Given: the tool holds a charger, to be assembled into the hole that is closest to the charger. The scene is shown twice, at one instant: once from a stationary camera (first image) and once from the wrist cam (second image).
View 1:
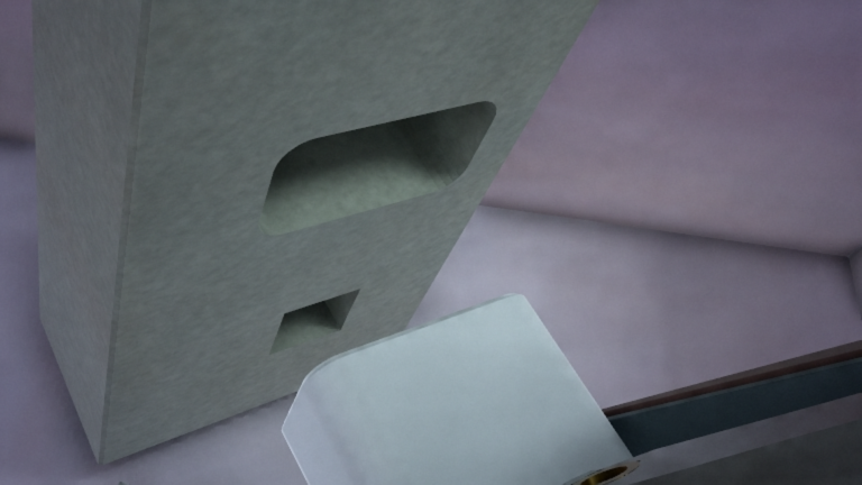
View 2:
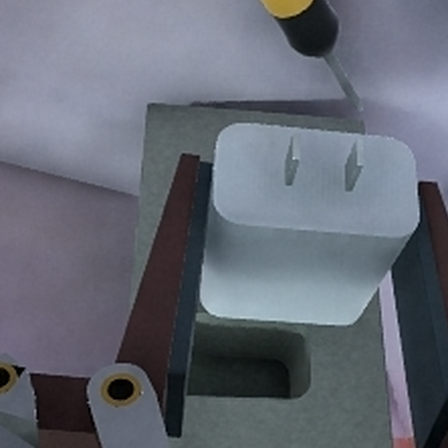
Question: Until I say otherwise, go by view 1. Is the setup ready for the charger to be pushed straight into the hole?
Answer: No. Shift the charger 13 mm right and 4 mm towards the camera. Then push it straight in.
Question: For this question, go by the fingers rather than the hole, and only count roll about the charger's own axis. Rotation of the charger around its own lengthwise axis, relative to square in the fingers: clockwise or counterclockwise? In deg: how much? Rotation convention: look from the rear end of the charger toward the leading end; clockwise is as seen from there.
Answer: counterclockwise, 2 degrees
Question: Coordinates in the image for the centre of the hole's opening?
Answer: (380, 168)
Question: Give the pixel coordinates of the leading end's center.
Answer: (404, 358)
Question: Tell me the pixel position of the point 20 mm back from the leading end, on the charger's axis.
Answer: (466, 464)
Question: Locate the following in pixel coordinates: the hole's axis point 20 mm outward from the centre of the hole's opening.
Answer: (437, 260)
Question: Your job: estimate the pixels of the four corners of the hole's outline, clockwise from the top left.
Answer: (280, 146), (506, 95), (457, 185), (252, 242)
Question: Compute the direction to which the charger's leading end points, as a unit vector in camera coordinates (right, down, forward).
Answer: [-0.50, -0.77, 0.39]
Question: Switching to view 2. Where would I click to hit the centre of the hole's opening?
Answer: (237, 354)
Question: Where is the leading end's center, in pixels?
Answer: (281, 279)
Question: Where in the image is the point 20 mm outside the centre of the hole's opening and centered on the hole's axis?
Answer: (244, 328)
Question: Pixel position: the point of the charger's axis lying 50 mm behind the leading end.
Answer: (317, 178)
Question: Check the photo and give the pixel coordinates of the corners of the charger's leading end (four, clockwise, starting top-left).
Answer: (204, 232), (358, 244), (362, 328), (198, 317)
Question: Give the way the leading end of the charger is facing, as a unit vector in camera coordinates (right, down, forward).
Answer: [-0.14, 0.46, 0.88]
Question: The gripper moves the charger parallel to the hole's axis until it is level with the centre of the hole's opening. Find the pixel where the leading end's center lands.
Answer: (266, 323)
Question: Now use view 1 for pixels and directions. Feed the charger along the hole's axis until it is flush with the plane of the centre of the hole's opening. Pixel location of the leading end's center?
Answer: (322, 215)
